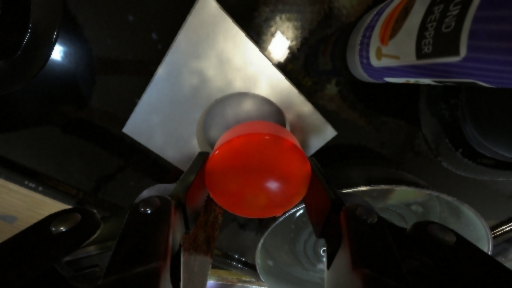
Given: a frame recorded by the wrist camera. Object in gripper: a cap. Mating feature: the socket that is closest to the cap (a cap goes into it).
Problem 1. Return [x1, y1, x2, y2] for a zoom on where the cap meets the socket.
[120, 0, 360, 240]
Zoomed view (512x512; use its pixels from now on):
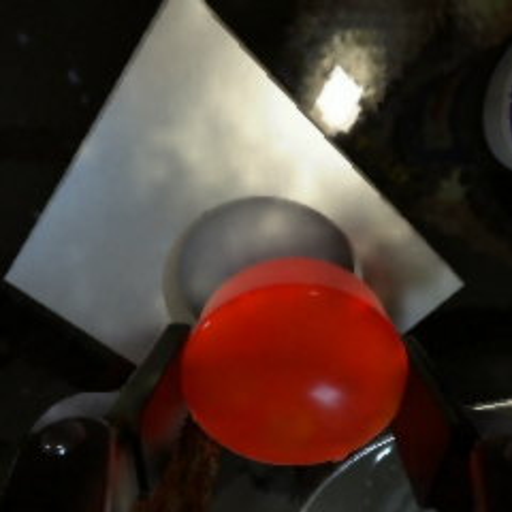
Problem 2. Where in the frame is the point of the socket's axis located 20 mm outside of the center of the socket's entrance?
[256, 330]
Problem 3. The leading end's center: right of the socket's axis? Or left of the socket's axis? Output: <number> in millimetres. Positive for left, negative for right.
-10
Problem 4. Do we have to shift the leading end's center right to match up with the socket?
No
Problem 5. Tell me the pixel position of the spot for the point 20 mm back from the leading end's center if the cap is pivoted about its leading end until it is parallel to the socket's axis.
[292, 383]
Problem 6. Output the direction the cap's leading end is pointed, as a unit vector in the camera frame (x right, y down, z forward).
[0.00, -0.43, 0.90]
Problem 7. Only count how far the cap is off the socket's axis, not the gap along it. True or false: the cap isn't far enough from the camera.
False
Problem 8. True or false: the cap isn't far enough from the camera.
False
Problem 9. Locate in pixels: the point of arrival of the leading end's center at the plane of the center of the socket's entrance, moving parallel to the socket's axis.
[292, 340]
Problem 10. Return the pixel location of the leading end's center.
[292, 342]
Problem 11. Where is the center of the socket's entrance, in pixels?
[263, 297]
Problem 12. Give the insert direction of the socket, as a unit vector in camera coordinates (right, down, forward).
[0.01, -0.42, 0.91]
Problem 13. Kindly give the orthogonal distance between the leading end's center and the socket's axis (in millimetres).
17 mm
